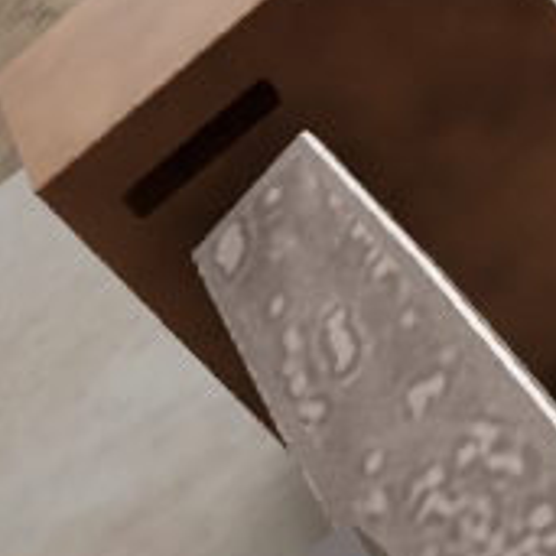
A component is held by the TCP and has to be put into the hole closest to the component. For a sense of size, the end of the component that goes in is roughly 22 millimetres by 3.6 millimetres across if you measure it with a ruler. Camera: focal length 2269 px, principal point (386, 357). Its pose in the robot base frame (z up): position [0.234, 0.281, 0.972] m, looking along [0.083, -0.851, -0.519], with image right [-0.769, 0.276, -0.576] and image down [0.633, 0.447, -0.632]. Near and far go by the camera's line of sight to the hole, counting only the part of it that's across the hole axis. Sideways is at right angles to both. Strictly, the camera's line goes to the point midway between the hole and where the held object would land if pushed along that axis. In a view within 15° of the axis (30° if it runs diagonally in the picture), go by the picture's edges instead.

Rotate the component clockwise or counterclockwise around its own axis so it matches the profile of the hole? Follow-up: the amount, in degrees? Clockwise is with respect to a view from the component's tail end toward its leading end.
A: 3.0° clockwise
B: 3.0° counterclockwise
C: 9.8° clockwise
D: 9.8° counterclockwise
C
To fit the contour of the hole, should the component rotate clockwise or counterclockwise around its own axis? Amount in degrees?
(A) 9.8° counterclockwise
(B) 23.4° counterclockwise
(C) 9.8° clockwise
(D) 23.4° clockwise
C
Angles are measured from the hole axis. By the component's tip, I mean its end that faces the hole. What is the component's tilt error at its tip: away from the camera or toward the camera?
The tip is off by 13.0° toward the camera.
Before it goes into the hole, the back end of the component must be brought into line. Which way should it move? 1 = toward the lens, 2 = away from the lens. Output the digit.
1
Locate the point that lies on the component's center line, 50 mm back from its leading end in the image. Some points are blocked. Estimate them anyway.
(446, 471)
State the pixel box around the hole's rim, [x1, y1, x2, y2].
[118, 75, 285, 221]
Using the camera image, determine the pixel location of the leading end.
(254, 199)
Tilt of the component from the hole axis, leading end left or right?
Left
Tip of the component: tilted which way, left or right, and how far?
3.3° to the left
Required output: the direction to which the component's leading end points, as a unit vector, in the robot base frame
[0.01, -0.97, 0.23]
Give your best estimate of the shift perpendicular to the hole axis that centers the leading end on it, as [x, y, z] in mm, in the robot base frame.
[2.4, 0.0, 0.2]
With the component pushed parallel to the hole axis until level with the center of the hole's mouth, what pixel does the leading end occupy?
(218, 137)
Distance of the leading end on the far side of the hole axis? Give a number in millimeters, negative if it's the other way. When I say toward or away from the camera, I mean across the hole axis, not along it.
-0.3
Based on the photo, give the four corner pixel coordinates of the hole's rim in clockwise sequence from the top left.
(118, 197), (263, 75), (285, 100), (141, 221)
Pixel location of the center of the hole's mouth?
(201, 148)
